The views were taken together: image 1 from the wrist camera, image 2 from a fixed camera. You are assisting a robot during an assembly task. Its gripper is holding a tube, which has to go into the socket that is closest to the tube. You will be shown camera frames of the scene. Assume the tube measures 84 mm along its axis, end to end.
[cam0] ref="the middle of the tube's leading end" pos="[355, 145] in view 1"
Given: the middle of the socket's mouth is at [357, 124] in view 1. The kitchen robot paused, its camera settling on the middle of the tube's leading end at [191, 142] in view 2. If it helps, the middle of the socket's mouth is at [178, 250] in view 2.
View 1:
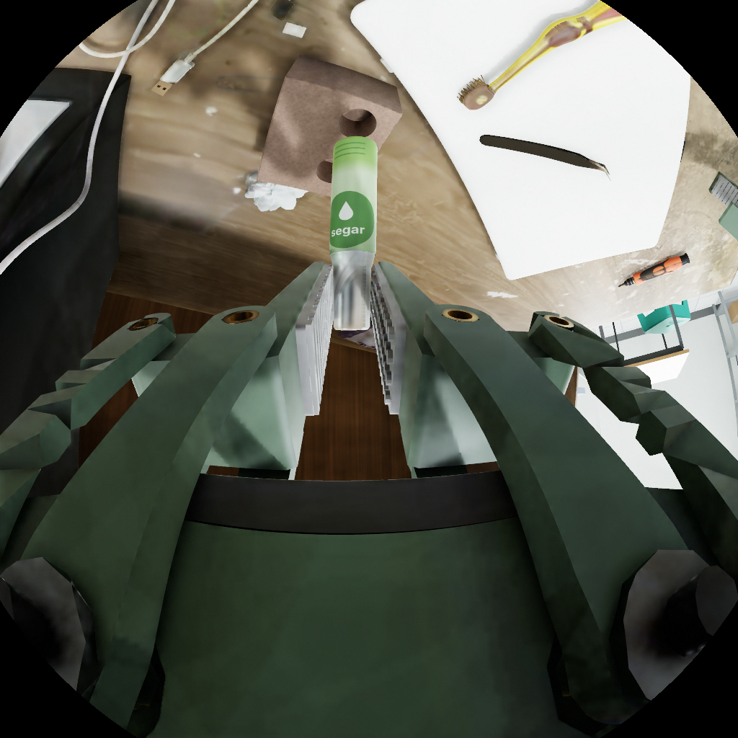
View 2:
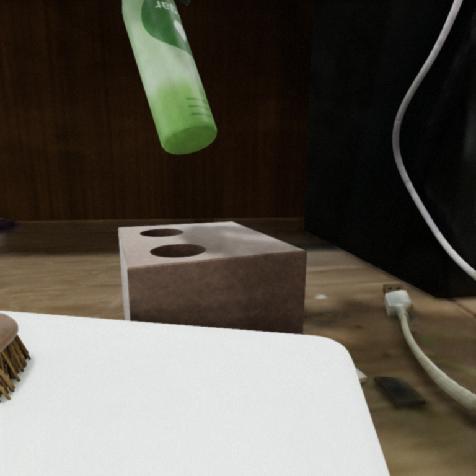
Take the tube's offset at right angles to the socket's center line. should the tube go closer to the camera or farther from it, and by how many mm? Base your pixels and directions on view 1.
farther from the camera, 9 mm

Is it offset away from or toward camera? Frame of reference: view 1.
Toward

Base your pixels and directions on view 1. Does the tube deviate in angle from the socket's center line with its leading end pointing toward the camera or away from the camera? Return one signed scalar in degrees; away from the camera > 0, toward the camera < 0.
-26

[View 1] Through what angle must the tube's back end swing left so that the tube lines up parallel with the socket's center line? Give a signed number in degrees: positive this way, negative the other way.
+1

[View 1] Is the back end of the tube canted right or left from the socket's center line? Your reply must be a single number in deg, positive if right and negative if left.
+1

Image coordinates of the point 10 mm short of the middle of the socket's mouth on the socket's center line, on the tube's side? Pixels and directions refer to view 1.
[356, 132]

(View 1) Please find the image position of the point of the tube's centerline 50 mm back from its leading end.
[354, 248]

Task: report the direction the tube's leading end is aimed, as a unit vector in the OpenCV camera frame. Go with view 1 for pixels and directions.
[0.00, -0.98, -0.19]

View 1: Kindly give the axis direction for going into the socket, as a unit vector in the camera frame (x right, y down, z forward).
[-0.01, -0.97, 0.26]

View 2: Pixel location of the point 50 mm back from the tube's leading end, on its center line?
[149, 13]

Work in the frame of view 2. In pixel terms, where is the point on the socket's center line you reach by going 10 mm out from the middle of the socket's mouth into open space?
[177, 223]

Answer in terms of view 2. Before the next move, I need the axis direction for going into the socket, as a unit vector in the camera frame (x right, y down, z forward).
[-0.01, 0.98, 0.20]

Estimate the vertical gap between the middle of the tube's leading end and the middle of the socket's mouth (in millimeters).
38 mm

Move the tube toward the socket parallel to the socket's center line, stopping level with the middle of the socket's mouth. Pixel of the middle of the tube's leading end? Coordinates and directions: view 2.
[193, 254]

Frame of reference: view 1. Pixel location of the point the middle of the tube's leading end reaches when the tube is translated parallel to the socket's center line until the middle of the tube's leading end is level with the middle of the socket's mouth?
[356, 111]
